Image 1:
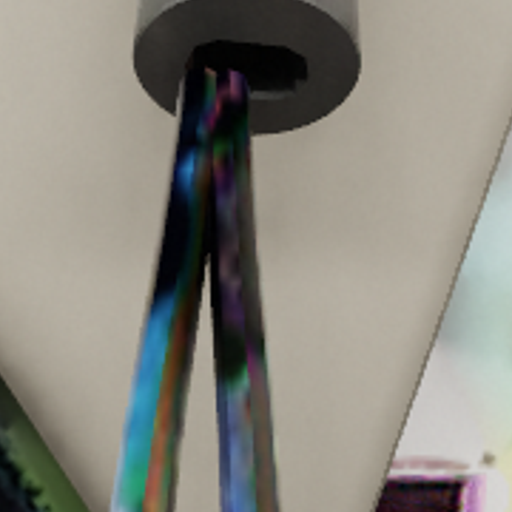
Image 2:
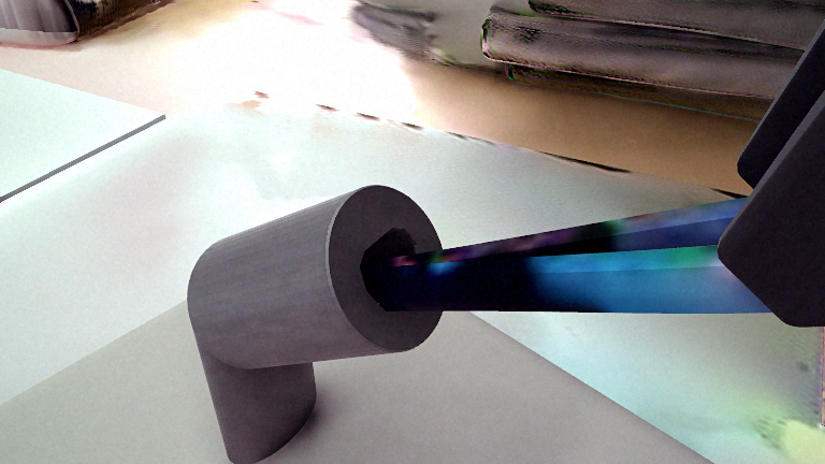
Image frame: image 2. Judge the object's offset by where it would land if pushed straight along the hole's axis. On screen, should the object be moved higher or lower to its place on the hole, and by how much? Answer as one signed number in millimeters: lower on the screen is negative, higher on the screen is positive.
+3.9 mm
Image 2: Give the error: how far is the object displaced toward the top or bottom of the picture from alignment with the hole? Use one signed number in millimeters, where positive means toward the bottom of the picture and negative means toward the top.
+3.9 mm
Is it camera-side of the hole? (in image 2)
Yes.
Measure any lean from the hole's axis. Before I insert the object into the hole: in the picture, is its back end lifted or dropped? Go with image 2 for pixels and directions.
Dropped
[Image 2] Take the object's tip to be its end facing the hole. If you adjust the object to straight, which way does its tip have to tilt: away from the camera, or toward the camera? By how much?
Away from the camera, 3 degrees
